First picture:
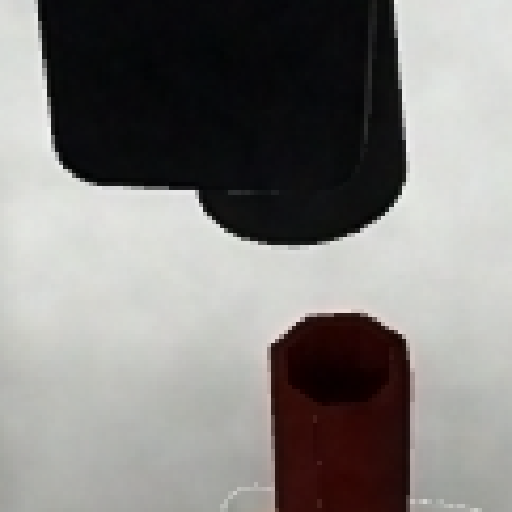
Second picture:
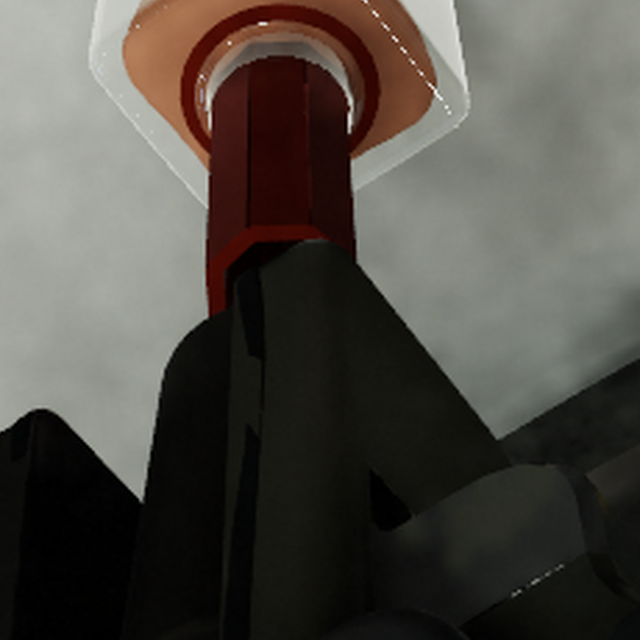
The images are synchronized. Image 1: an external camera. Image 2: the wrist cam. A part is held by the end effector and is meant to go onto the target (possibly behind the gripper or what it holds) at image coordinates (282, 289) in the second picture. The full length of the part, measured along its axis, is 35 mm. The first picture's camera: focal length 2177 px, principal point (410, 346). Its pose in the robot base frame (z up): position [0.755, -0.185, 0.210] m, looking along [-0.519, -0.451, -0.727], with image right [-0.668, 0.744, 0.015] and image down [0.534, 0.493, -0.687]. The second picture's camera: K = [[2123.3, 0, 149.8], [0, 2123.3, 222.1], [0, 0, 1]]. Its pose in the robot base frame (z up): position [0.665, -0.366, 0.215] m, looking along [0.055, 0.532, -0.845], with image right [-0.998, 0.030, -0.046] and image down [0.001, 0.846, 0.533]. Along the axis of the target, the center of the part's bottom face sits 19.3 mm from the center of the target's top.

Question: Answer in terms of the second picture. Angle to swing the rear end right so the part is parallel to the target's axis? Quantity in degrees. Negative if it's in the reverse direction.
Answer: 2
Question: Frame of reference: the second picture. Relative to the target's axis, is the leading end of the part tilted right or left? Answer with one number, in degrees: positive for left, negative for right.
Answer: -2
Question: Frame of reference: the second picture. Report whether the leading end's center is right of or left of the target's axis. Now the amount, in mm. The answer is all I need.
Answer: Left, 0.3 mm
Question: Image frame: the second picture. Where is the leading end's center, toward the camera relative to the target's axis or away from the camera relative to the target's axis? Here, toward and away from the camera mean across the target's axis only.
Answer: Toward
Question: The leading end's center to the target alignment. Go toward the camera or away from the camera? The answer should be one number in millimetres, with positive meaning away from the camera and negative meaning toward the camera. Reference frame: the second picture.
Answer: 3.6
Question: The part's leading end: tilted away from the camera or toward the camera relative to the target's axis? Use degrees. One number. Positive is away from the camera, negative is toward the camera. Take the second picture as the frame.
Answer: 4
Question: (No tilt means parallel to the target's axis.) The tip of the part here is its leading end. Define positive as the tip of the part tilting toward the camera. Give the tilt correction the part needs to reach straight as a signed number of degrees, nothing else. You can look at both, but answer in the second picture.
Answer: 4
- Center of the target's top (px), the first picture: (339, 363)
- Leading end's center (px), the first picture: (302, 176)
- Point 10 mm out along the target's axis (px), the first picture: (338, 280)
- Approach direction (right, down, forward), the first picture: [-0.02, 0.69, 0.73]
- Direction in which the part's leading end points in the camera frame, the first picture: [0.06, 0.70, 0.72]
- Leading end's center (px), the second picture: (279, 400)
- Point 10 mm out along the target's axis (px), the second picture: (282, 363)
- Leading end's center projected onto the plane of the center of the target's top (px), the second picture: (278, 251)
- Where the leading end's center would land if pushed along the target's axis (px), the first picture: (306, 344)
